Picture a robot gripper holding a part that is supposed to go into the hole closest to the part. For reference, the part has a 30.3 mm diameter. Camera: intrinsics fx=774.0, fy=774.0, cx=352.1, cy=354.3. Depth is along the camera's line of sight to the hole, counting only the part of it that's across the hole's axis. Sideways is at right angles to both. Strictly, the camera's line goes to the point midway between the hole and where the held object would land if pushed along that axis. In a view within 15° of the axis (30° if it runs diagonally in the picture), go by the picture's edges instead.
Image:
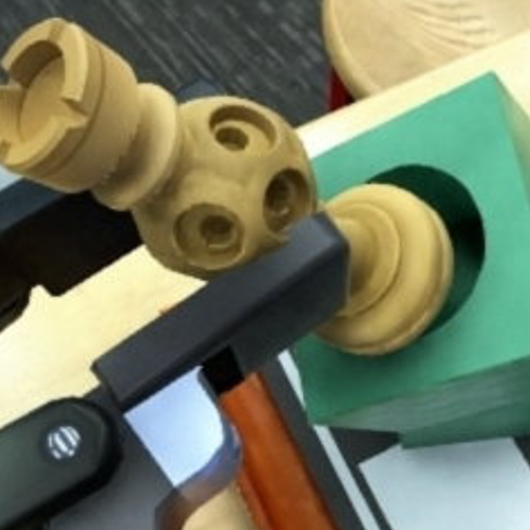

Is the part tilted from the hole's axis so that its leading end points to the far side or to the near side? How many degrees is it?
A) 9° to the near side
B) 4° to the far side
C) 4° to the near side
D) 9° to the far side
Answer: C

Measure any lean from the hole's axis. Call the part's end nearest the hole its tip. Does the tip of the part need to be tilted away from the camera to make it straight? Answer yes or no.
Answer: yes

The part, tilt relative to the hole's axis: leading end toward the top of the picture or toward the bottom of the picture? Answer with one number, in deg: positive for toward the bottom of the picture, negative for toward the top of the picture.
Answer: 2

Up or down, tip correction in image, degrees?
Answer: Up 2°

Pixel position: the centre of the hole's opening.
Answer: [399, 252]

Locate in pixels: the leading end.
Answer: [382, 276]

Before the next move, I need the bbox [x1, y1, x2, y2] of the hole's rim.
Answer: [323, 165, 484, 342]

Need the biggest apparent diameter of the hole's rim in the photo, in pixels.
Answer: 182 px

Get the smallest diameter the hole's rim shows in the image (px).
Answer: 155 px

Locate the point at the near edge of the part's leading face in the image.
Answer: [446, 308]

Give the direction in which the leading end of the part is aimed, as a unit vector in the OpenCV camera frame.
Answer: [0.53, 0.18, 0.83]

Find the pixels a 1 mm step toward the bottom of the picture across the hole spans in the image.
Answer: 5.3

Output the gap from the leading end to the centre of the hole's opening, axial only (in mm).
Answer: 4.4 mm

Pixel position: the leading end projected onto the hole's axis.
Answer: [389, 247]

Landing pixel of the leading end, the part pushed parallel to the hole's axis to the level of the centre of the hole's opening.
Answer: [393, 280]

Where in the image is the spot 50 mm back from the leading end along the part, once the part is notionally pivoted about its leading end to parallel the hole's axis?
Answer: [204, 195]
